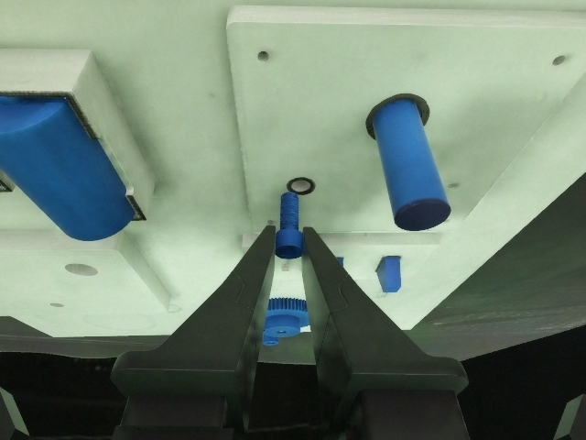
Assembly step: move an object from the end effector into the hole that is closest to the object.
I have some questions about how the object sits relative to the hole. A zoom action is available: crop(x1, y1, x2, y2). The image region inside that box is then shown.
crop(250, 160, 350, 260)
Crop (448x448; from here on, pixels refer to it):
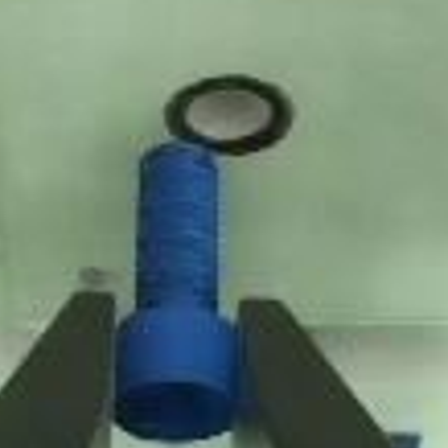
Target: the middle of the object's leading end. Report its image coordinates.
(178, 165)
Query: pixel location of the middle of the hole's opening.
(228, 117)
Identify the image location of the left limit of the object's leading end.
(138, 166)
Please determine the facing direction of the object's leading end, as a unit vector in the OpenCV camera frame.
[0.01, -0.84, 0.55]
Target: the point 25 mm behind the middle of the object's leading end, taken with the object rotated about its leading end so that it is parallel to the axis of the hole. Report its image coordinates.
(184, 386)
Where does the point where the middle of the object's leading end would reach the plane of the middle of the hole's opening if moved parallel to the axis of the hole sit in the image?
(177, 144)
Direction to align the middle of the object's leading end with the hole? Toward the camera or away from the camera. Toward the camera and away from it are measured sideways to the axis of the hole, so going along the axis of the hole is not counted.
toward
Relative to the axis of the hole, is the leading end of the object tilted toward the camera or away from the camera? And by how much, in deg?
0 deg
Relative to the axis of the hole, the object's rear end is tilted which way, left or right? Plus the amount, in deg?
left, 2 deg
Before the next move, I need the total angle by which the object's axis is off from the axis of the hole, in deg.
2 deg
